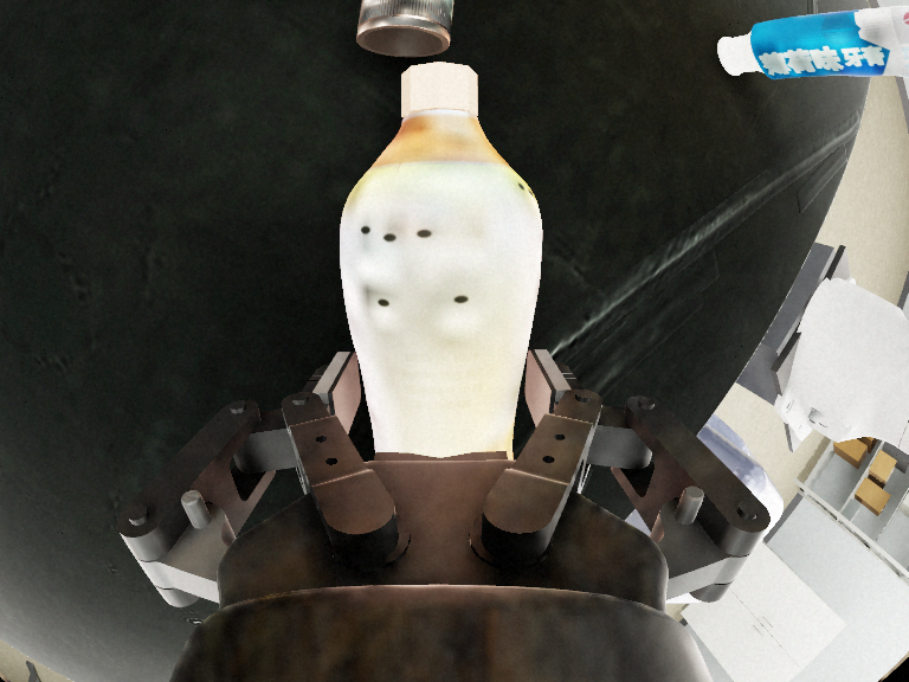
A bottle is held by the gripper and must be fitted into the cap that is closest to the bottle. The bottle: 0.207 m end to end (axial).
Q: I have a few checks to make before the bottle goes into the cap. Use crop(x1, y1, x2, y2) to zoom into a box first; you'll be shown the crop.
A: crop(270, 0, 680, 410)
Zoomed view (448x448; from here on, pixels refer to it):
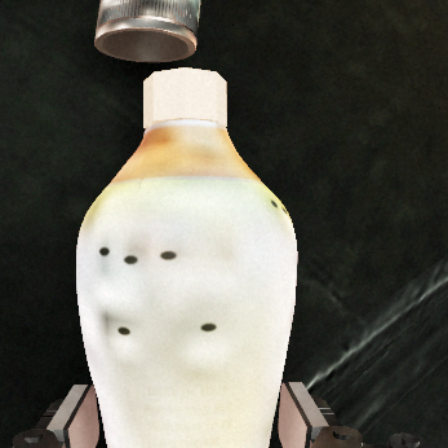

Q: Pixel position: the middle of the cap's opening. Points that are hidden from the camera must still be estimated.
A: (145, 46)

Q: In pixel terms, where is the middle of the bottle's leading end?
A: (184, 80)

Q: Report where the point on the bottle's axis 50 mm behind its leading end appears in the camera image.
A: (185, 236)

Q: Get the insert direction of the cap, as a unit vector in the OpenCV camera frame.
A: [0.08, -0.93, -0.36]

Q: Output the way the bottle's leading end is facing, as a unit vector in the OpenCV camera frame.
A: [0.00, -0.94, -0.35]

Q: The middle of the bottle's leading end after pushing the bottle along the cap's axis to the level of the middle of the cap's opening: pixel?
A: (187, 50)

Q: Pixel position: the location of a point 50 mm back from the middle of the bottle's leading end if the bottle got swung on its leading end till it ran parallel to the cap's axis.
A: (171, 236)

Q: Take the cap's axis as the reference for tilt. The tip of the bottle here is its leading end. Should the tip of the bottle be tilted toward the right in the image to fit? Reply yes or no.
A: yes

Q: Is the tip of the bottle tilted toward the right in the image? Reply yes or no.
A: no

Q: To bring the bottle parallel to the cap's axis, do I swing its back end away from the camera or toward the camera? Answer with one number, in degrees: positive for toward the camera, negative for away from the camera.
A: -1

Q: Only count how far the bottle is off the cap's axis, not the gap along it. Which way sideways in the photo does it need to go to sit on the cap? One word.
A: left

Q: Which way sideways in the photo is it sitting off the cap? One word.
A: right

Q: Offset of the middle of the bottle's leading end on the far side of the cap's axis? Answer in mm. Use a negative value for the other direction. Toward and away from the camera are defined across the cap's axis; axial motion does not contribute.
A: 1
